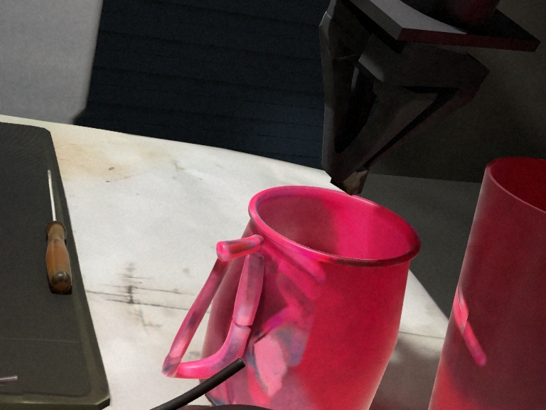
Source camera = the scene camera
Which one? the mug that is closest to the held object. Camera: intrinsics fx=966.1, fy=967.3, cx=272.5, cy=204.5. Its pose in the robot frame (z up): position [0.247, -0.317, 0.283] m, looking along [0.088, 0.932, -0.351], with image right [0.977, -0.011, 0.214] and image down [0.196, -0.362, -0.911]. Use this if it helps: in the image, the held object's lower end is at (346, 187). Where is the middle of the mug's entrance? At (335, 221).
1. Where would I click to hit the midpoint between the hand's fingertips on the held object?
(337, 173)

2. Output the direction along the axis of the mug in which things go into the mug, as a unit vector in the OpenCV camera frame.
[-0.21, 0.91, 0.35]

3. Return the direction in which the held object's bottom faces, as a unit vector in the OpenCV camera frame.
[-0.26, 0.88, 0.40]

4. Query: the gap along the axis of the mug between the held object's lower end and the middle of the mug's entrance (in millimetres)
22.4

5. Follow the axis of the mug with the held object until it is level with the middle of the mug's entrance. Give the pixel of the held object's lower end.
(335, 227)

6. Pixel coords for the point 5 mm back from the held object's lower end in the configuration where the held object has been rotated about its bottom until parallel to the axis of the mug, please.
(348, 178)

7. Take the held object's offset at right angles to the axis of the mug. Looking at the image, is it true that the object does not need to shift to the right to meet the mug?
Yes

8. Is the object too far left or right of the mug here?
right

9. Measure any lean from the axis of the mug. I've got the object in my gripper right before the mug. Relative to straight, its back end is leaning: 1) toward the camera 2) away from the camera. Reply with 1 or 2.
1

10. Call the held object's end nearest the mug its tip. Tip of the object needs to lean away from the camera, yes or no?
No

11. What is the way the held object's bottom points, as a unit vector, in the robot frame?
[-0.05, 0.06, -1.00]

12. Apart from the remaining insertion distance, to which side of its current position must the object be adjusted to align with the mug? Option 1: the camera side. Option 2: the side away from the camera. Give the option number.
2

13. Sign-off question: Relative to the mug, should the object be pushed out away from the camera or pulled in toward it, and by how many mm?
Out away from the camera, 7.1 mm

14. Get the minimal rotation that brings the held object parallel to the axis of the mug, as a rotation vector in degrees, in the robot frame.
[-3, -3, 0]

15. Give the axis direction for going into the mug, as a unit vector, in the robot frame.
[0.00, 0.00, -1.00]

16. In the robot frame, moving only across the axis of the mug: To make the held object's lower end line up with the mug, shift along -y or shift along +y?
+y

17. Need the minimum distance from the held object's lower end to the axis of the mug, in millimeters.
7.2
